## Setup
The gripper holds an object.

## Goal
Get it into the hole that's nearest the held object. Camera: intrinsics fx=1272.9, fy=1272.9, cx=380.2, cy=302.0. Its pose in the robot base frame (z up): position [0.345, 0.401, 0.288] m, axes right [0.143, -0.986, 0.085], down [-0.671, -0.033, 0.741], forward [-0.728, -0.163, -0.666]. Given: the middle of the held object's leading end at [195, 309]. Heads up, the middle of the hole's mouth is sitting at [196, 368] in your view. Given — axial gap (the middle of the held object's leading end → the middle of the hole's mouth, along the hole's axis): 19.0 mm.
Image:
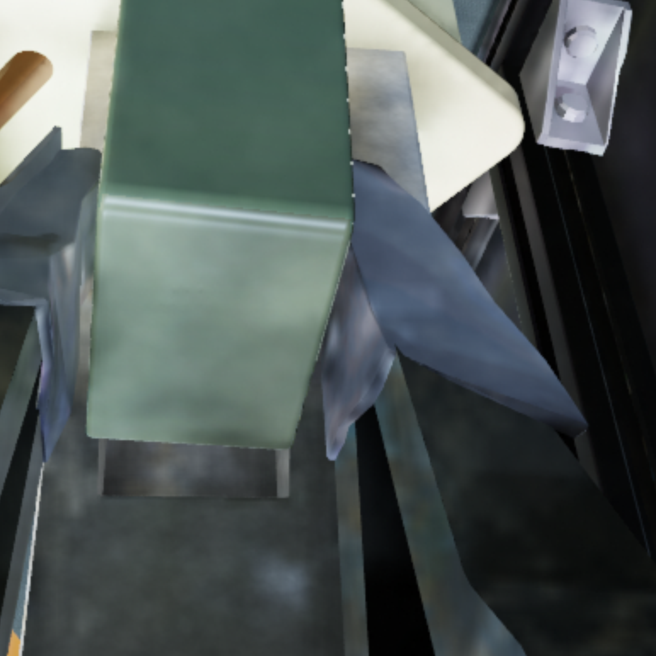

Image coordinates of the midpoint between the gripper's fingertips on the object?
[211, 179]

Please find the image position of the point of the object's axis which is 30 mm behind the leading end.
[224, 116]

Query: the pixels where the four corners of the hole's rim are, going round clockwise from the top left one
[112, 256], [282, 263], [292, 497], [93, 495]

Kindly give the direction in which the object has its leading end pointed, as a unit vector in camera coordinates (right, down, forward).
[-0.20, 0.62, 0.76]

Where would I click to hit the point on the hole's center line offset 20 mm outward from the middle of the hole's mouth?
[203, 260]

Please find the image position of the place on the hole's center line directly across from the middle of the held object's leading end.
[202, 265]

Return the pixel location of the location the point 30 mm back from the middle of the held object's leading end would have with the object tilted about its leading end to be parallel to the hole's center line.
[207, 101]

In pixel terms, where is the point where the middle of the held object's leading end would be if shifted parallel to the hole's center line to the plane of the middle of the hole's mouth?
[189, 411]

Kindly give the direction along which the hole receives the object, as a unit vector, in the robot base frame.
[-1.00, 0.00, 0.00]

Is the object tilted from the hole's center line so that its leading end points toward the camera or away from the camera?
away

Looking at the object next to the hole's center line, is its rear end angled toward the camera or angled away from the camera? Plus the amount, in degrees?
toward, 4 deg

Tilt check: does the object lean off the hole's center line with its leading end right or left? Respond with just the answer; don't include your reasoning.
left

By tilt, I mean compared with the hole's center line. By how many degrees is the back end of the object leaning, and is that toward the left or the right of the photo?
3°, toward the right.

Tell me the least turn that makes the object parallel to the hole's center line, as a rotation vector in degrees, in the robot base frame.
[0, 4, 3]

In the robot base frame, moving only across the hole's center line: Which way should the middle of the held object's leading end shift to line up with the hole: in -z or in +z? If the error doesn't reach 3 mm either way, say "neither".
-z

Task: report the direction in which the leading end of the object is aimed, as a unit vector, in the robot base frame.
[-1.00, 0.06, -0.07]

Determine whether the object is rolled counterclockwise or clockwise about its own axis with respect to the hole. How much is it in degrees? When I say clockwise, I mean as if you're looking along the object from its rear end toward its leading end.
clockwise, 1 deg

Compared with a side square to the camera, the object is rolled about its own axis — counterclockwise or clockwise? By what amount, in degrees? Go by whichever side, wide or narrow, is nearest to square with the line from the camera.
counterclockwise, 5 deg

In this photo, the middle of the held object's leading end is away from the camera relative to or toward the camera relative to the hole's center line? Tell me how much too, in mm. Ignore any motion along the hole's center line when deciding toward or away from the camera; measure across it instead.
toward, 6.9 mm

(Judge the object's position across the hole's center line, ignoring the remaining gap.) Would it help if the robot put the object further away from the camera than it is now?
Yes

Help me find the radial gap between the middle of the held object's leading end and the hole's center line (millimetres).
6.9 mm
